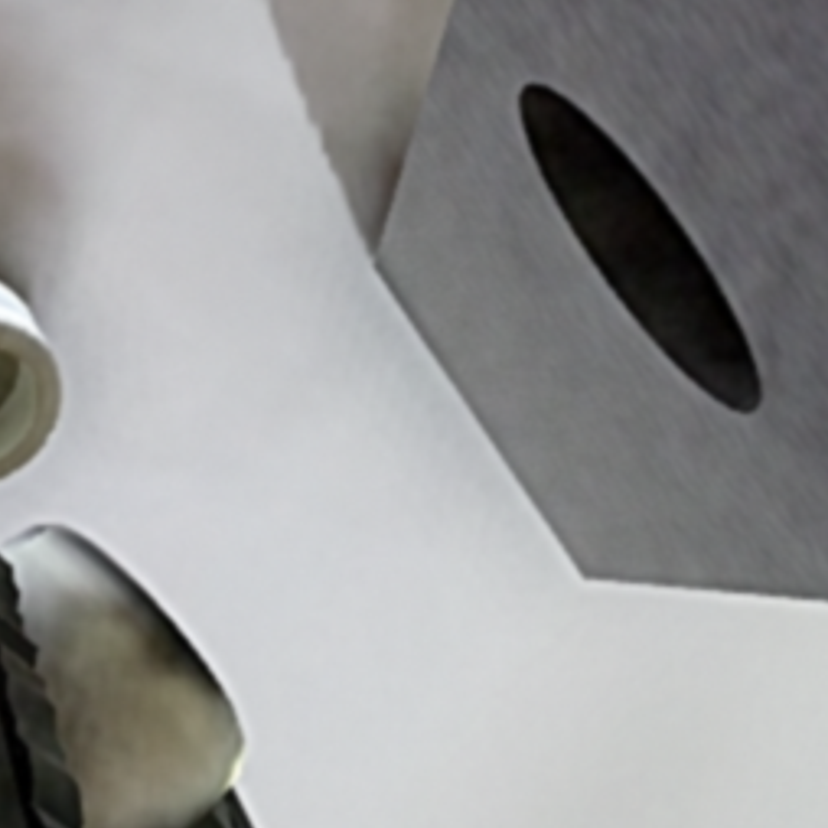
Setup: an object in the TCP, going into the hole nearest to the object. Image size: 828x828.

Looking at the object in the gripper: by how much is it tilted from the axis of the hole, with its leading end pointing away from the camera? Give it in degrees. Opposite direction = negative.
+13

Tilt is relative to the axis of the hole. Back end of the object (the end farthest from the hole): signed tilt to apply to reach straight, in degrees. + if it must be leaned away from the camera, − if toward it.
13°

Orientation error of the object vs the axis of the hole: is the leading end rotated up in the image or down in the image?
up

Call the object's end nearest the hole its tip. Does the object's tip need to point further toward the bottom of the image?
Yes

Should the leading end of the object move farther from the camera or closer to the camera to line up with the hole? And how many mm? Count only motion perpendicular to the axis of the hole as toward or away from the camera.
closer, 6.4 mm

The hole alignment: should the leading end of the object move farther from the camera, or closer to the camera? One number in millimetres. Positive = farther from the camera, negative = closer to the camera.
-6.4

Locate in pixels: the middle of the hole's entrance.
(634, 247)

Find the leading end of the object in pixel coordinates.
(155, 627)

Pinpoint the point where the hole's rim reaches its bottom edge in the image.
(751, 413)

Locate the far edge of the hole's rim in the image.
(600, 273)

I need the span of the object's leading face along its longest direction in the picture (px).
320 px

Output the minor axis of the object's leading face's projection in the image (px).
49 px

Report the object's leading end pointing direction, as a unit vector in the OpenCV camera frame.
[0.73, -0.58, 0.36]

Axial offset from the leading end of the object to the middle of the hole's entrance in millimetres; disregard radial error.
26.9 mm

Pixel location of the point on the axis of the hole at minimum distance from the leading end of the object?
(119, 591)

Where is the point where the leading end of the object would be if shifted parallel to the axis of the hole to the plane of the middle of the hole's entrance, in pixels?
(634, 305)

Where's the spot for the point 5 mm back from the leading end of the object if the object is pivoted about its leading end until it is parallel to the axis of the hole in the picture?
(62, 689)
